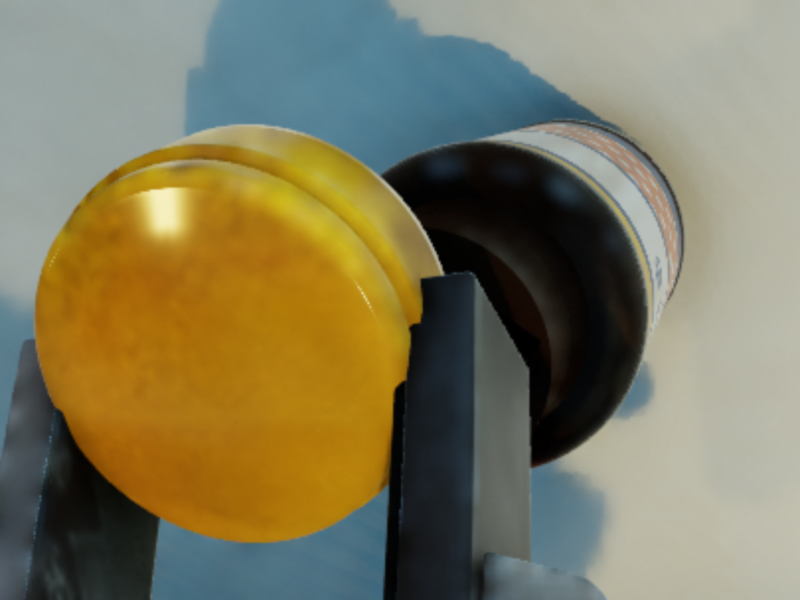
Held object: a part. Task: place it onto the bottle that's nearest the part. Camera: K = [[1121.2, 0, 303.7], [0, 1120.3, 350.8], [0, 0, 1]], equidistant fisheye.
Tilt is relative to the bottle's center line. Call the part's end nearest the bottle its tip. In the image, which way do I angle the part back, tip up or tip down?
Tip down

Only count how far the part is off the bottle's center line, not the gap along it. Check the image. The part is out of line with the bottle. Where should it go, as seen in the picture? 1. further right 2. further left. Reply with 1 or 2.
1

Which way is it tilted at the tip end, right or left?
left

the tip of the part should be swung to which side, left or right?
right

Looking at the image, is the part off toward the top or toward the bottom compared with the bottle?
It's off toward the top of the image.
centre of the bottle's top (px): (419, 360)
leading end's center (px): (265, 311)
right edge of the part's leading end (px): (452, 326)
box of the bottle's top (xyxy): [295, 226, 552, 485]
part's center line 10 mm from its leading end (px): (226, 350)
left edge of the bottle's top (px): (295, 347)
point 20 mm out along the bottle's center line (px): (361, 407)
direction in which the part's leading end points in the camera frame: [0.35, -0.40, 0.85]
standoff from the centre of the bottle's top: 18.7 mm
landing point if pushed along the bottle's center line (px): (331, 280)
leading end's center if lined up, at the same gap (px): (365, 403)
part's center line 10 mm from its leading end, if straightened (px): (222, 332)
